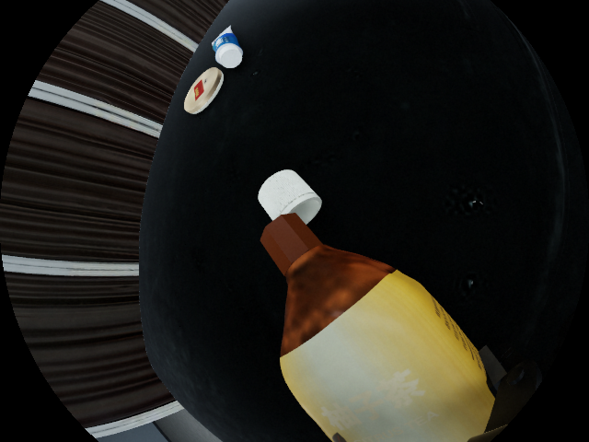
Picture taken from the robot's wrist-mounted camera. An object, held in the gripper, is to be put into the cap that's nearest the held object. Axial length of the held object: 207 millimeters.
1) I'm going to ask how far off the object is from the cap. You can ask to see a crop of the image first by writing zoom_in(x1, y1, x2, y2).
zoom_in(170, 150, 410, 390)
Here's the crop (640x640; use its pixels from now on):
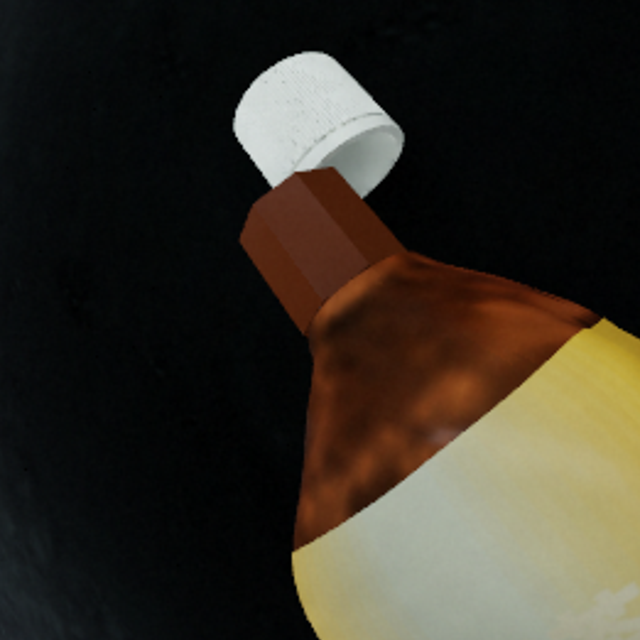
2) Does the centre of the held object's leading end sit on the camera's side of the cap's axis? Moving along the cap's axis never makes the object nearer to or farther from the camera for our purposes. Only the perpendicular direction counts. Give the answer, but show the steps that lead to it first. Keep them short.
Leading end at (294, 212), cap at (350, 176)
Gap along the axis ≈ 4.2 mm
Pushed straight in, it lands at (282, 196)
Its miss has a component of 26.1 px towards the camera
Scale that way ≈ 2.11 px/mm
Offset = 26.1 / 2.11 = 12.4 mm
Answer: yes
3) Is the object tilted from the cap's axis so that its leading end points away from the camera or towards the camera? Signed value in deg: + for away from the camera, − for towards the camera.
6
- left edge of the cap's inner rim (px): (303, 213)
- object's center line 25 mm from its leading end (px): (373, 314)
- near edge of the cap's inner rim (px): (336, 153)
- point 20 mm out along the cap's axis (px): (409, 247)
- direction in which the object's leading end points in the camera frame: [-0.56, -0.66, 0.50]
